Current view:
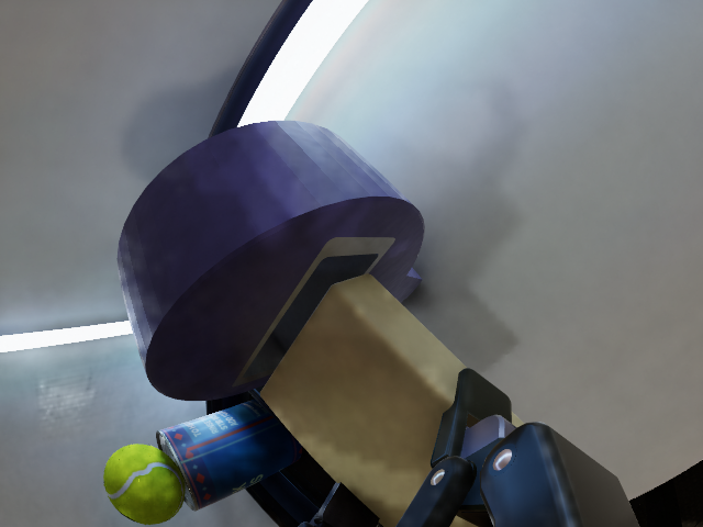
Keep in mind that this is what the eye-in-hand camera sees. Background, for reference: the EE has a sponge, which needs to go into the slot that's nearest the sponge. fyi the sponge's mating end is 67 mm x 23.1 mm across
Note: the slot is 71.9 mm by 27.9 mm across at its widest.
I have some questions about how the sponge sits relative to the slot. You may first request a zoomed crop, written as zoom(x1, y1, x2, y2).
zoom(160, 167, 520, 527)
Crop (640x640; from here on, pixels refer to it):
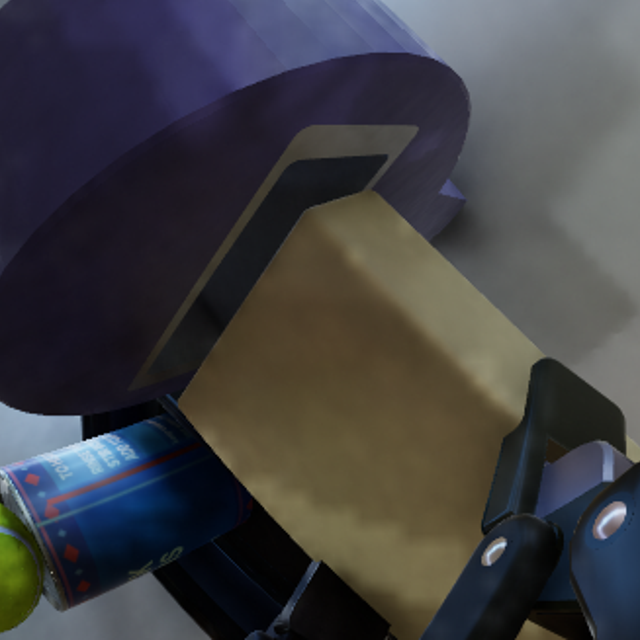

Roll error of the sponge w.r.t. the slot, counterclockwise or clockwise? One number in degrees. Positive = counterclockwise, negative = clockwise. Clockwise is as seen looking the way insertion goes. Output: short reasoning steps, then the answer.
Across its leading end, its midline runs from (205, 385) to (341, 193)
Matched to the slot, that would run from (207, 384) to (339, 194)
So it's rolled about 1° clockwise
Answer: -1

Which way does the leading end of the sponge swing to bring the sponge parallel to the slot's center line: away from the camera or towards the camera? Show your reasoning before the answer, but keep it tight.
If it were straight, the sponge would be seen about 73° from end-on
It's seen about 75° from end-on
Its tail end leans 75 - 73 = 2° away from the camera, so its leading end points towards the camera
Answer: Away

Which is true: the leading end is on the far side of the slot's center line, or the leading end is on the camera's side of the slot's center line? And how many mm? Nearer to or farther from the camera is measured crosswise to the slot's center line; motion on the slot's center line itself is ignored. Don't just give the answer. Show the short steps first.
Leading end at (261, 307), slot at (252, 279)
Gap along the axis ≈ 4.3 mm
Pushed straight in, it lands at (251, 291)
Its miss has a component of 8.6 px away from the camera
Scale that way ≈ 1.57 px/mm
Offset = 8.6 / 1.57 = 5.5 mm
Answer: Far side, 5.5 mm
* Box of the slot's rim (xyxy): [143, 153, 392, 377]
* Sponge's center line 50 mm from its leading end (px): (426, 481)
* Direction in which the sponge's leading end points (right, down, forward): [-0.67, -0.66, 0.33]
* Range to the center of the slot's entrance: 11.7 cm
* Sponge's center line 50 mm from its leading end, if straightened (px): (400, 503)
